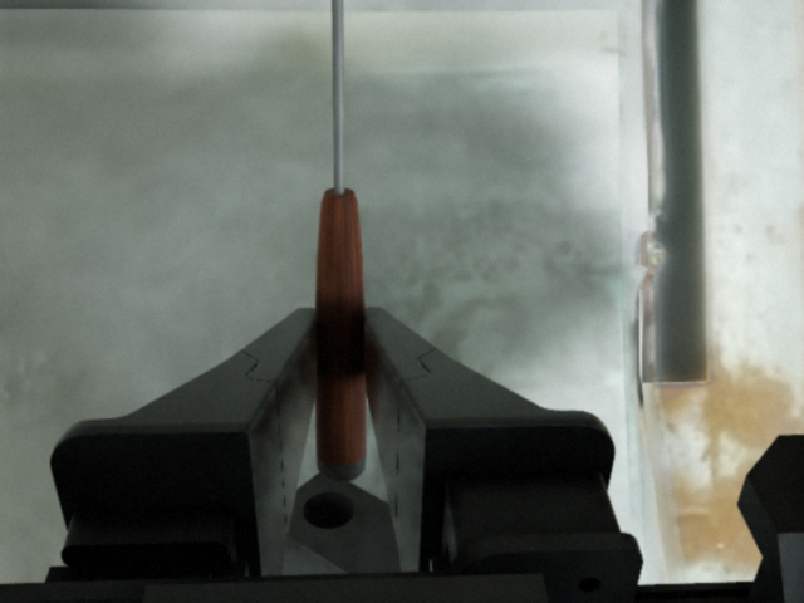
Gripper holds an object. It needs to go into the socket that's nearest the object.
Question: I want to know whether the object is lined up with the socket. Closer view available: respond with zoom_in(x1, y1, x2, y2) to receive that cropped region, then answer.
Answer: zoom_in(180, 300, 470, 590)
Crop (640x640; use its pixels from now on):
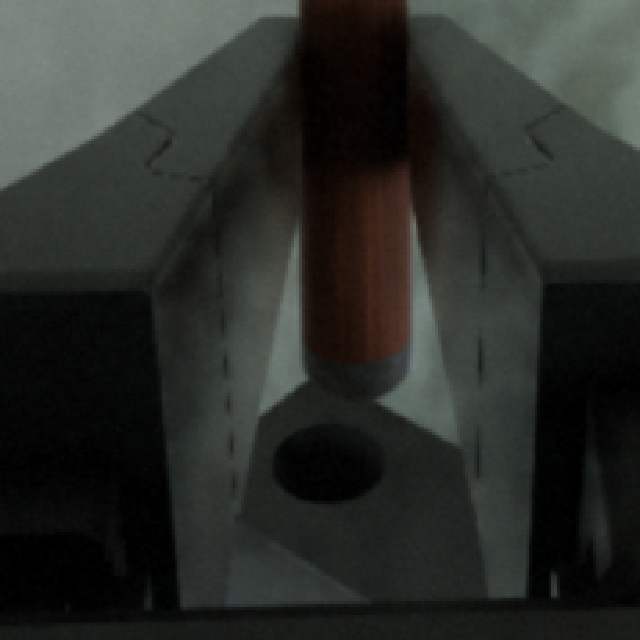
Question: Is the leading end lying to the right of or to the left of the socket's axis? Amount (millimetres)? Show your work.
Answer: Leading end at (357, 375), socket at (329, 462)
Gap along the axis ≈ 12.4 mm
Pushed straight in, it lands at (358, 461)
Its miss has a component of 29.3 px to the right
Scale that way ≈ 9.01 px/mm
Offset = 29.3 / 9.01 = 3.3 mm
So: 3.3 mm right
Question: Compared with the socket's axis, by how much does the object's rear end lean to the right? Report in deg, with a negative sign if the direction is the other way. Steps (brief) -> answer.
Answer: Leading end at (357, 375)
30 mm back along its center line: (355, 136)
If it were straight, that would be at (354, 145)
The difference has a component of 1.0 px to the right
At about 9.91 px/mm, that's 1.0 / 9.91 = 0.1 mm
Its rear end leans asin(0.1 / 30) = 0° that way
So: 0
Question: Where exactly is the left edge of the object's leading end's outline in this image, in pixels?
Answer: (304, 377)
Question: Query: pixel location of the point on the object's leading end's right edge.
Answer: (409, 373)
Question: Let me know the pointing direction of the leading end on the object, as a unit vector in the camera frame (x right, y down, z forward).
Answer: [-0.02, 0.89, 0.45]
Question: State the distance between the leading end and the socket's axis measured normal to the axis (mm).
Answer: 3.2
